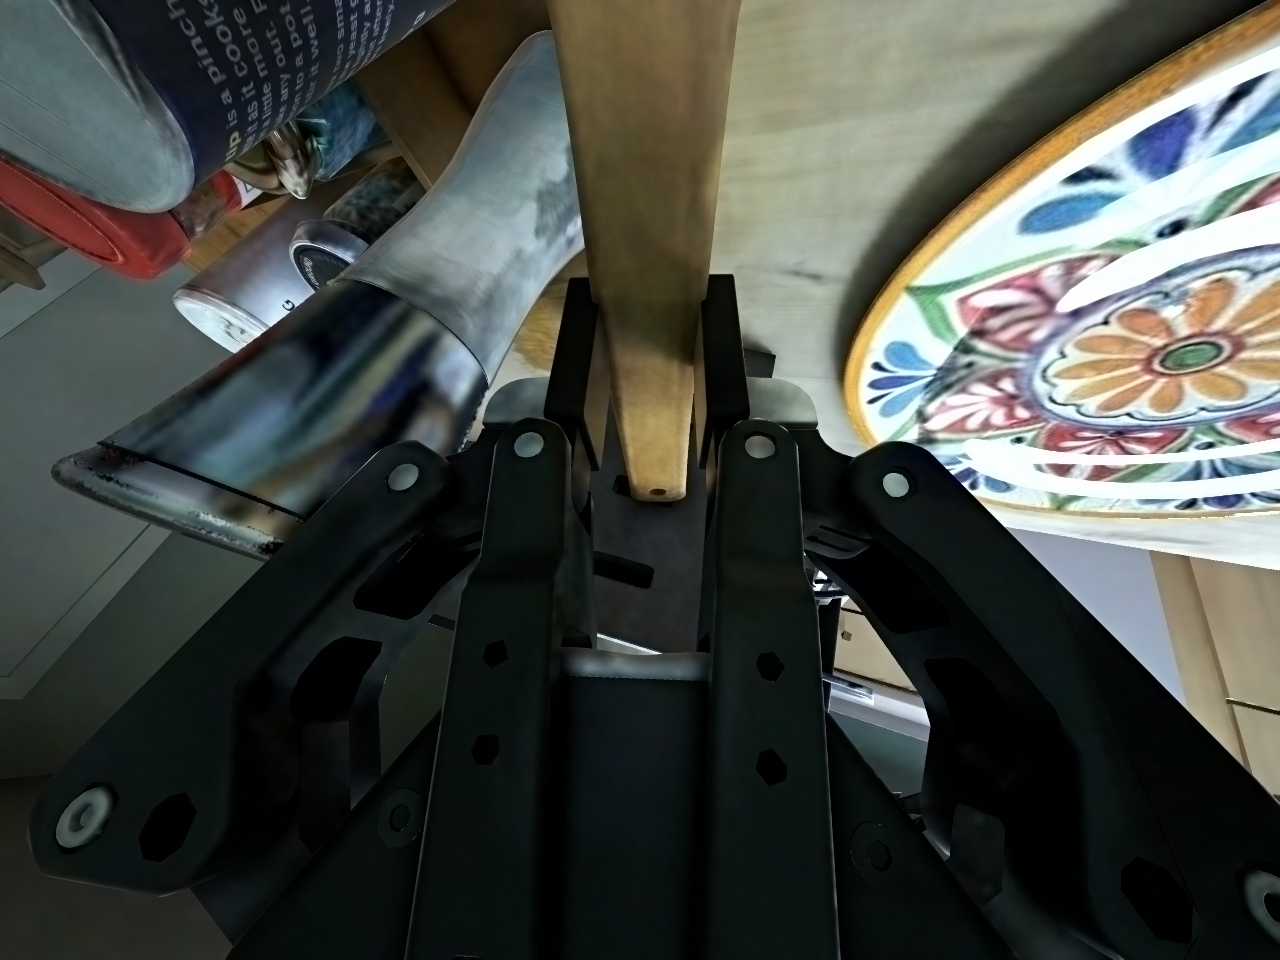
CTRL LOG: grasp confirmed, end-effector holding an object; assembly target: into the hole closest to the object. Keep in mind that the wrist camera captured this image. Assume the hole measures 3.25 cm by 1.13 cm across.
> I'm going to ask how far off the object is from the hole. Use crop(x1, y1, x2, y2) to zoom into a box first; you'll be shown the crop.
crop(540, 390, 750, 600)
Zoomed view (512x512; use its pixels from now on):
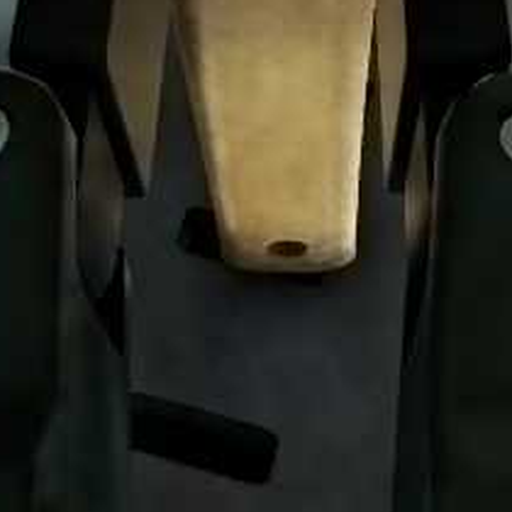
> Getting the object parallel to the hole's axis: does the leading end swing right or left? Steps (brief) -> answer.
Leading end at (288,260)
50 mm back along its center line: (285,159)
If it were straight, that would be at (306,141)
The difference has a component of 19.4 px left
At about 6.14 px/mm, that's 19.4 / 6.14 = 3.2 mm
Its tail end leans asin(3.2 / 50) = 4° that way, so its leading end points right
Final answer: Left
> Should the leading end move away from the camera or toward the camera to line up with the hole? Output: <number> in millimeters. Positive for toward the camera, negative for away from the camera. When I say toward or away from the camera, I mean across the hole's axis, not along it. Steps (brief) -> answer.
Leading end at (288,260), hole at (252,245)
Gap along the axis ≈ 2.2 mm
Pushed straight in, it lands at (288,264)
Its miss has a component of 15.1 px toward the camera
Scale that way ≈ 4.31 px/mm
Offset = 15.1 / 4.31 = 3.5 mm
Final answer: -3.5
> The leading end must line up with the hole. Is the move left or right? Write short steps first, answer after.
Leading end at (288,260), hole at (252,245)
Gap along the axis ≈ 2.2 mm
Pushed straight in, it lands at (288,264)
Its miss has a component of 37.2 px right
Scale that way ≈ 4.69 px/mm
Offset = 37.2 / 4.69 = 7.9 mm
Final answer: Left
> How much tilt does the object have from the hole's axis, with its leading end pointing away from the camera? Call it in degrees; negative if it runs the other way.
4
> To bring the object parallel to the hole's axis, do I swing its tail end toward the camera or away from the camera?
Away
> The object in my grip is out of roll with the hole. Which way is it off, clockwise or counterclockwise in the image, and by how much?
Counterclockwise, by 15°.
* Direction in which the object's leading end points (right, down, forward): [0.05, 0.37, 0.93]
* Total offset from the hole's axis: 8.7 mm
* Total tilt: 5°
